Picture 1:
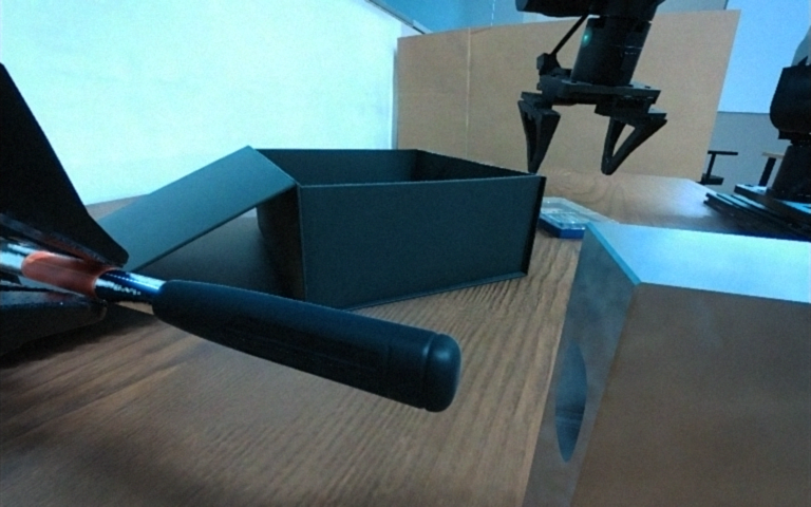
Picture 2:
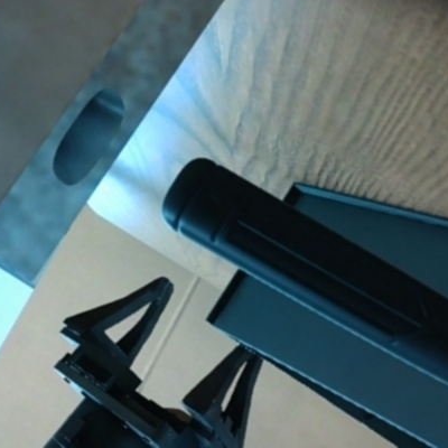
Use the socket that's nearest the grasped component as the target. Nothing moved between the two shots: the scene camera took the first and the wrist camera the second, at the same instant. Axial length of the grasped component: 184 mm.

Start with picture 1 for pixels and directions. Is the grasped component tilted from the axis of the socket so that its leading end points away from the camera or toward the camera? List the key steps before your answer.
If it were straight, the grasped component would be seen about 91° from end-on
It's seen about 98° from end-on
Its back end leans 98 - 91 = 7° away from the camera, so its leading end points toward the camera
Final answer: Toward
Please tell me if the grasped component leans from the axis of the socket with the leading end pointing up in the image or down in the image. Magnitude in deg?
4° down
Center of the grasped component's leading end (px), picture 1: (458, 377)
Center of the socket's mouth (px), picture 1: (569, 399)
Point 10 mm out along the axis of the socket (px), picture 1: (515, 389)
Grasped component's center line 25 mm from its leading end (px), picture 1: (350, 349)
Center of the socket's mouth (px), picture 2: (90, 137)
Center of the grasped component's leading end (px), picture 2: (174, 184)
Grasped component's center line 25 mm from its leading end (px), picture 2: (280, 245)
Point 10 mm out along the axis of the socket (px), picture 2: (128, 158)
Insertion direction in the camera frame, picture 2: [-0.84, -0.47, 0.26]
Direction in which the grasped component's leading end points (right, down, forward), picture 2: [-0.86, -0.49, 0.12]
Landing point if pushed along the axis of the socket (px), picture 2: (90, 137)
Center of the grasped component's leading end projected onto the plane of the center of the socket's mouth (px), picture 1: (568, 398)
